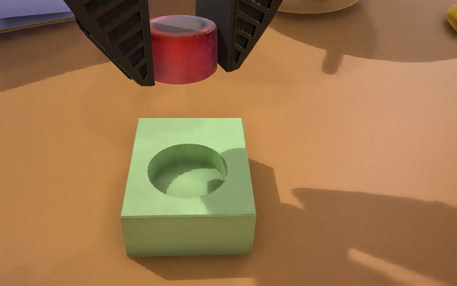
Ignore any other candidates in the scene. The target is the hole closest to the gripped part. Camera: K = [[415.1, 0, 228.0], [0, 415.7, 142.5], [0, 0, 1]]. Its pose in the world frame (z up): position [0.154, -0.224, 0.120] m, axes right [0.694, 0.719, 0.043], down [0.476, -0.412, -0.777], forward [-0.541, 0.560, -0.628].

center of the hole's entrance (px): [187, 168]
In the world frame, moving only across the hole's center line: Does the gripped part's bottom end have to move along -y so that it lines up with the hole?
yes
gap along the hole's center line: 31.4 mm
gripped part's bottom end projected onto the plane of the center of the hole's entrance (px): [182, 144]
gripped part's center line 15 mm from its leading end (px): [177, 25]
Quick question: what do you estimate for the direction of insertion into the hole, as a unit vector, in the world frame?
[0.00, 0.00, -1.00]
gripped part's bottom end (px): [180, 70]
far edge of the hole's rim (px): [186, 143]
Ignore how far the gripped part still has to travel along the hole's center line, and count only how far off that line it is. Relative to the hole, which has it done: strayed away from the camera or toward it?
away
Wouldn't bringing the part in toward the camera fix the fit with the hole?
Yes
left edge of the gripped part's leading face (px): [142, 71]
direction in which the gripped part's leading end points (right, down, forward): [-0.01, 0.84, 0.54]
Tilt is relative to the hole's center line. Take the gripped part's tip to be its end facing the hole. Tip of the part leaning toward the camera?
Yes
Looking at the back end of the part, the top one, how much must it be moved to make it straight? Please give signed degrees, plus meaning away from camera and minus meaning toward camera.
-6°
